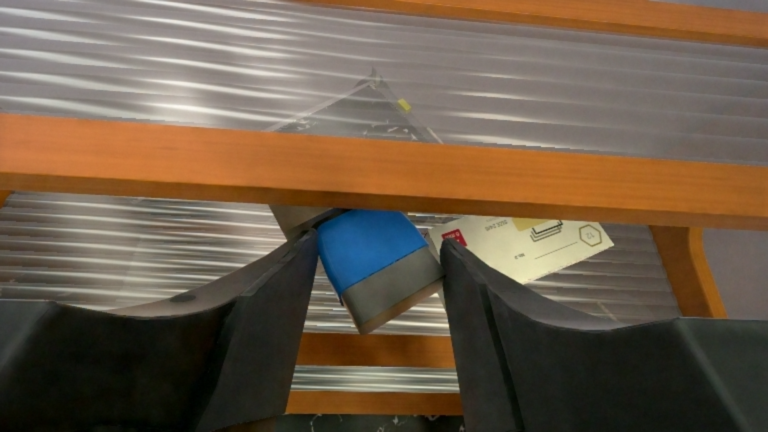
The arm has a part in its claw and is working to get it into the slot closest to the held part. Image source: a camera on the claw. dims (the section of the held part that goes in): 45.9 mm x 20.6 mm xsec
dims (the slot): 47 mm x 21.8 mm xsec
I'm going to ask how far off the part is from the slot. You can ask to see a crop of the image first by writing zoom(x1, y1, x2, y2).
zoom(260, 130, 470, 340)
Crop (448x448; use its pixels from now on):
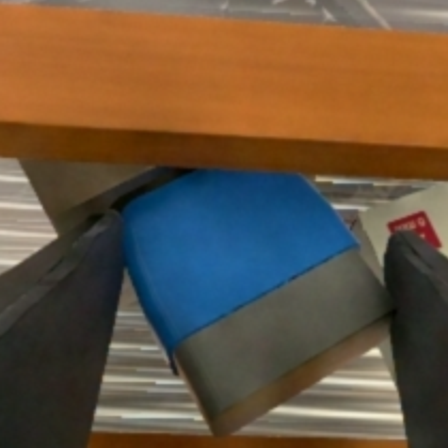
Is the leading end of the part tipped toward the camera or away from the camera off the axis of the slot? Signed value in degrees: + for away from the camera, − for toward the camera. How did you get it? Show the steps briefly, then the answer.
If it were straight, the part would be seen about 68° from end-on
It's seen about 59° from end-on
Its back end leans 68 - 59 = 9° toward the camera, so its leading end points away from the camera
=> 9
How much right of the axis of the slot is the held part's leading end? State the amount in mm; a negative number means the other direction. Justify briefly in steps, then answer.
Leading end at (192, 190), slot at (202, 176)
Gap along the axis ≈ 1.8 mm
Pushed straight in, it lands at (188, 185)
Its miss has a component of 16.5 px left
Scale that way ≈ 4.21 px/mm
Offset = 16.5 / 4.21 = 3.9 mm
=> -3.9
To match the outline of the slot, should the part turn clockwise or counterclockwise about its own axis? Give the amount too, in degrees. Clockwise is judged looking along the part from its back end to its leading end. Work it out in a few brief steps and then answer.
Across its leading end, its midline runs from (121, 225) to (258, 158)
Matched to the slot, that would run from (120, 224) to (258, 158)
So it's rolled about 0°
=> 0°
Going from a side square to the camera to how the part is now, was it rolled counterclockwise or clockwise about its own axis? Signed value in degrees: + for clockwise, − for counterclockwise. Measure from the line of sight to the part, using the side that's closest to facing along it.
12
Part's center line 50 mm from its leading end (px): (305, 369)
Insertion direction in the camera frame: [-0.53, -0.79, 0.32]
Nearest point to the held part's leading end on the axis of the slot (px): (206, 182)
